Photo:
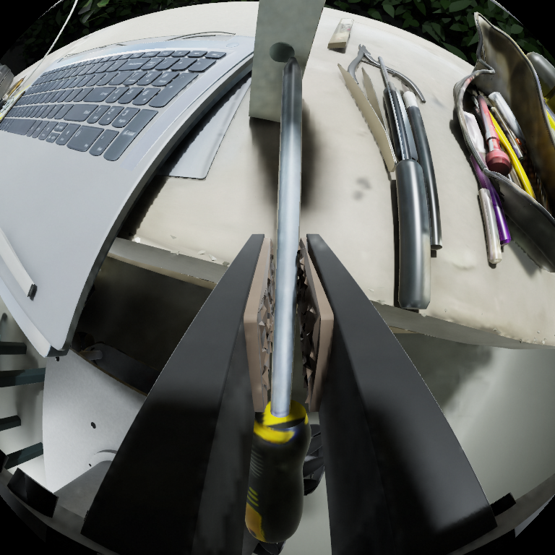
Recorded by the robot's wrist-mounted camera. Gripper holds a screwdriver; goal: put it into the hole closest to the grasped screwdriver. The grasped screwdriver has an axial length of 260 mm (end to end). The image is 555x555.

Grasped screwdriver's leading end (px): (292, 57)
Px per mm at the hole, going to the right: 2.4
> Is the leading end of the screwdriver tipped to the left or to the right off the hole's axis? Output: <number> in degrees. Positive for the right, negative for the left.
-14
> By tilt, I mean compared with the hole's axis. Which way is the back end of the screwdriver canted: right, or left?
It's canted right.
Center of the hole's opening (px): (281, 52)
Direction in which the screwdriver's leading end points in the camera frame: [0.04, -0.99, -0.11]
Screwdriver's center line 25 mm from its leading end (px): (291, 100)
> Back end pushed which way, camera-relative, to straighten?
Toward the camera.
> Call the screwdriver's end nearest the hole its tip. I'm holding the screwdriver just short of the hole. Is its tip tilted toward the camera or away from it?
Toward the camera.
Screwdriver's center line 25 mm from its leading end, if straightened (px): (281, 85)
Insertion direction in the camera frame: [0.19, -0.96, 0.20]
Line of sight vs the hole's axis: 27 degrees
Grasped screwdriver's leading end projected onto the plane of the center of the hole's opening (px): (292, 56)
